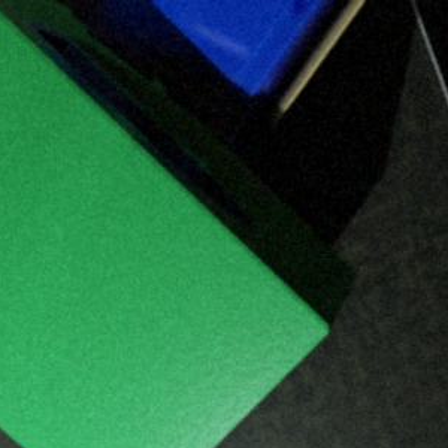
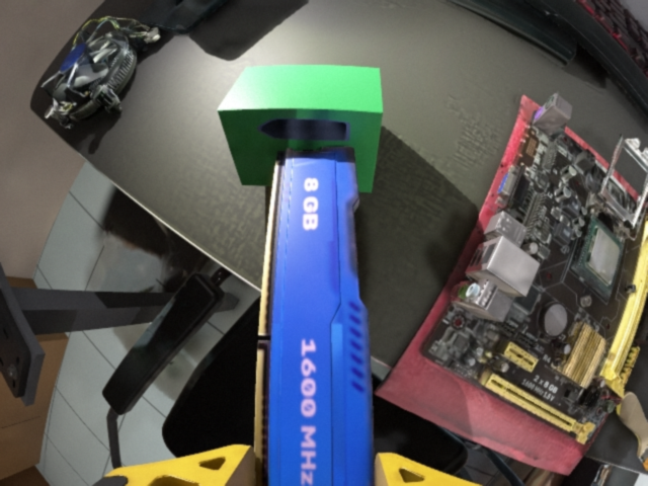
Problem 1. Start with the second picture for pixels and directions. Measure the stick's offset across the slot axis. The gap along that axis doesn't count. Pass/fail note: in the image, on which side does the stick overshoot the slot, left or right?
Right
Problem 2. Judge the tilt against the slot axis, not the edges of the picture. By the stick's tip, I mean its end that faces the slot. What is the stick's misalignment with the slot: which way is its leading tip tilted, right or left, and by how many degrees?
Left, 7 degrees
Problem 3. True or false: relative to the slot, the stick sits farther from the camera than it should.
True
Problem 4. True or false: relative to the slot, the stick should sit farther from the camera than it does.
False
